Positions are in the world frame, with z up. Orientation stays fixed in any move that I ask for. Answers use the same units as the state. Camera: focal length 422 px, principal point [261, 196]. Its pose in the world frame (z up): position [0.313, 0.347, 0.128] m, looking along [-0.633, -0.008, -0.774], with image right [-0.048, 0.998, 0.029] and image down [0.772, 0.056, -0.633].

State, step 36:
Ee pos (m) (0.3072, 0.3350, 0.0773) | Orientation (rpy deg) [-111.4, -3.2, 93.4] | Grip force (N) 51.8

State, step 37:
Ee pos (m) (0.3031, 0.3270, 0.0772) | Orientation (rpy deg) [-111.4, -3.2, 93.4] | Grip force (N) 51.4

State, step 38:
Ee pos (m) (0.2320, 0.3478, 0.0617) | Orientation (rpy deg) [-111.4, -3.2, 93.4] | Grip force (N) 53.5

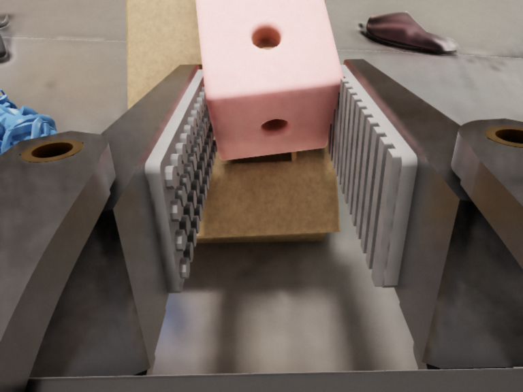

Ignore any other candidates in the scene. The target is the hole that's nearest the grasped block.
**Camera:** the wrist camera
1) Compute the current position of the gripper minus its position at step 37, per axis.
(-0.0711, 0.0208, -0.0155)

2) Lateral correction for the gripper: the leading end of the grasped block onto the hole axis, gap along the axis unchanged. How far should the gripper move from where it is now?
(-0.0001, -0.0070, 0.0001)

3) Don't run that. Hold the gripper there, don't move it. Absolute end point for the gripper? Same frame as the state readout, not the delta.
(0.2320, 0.3478, 0.0617)
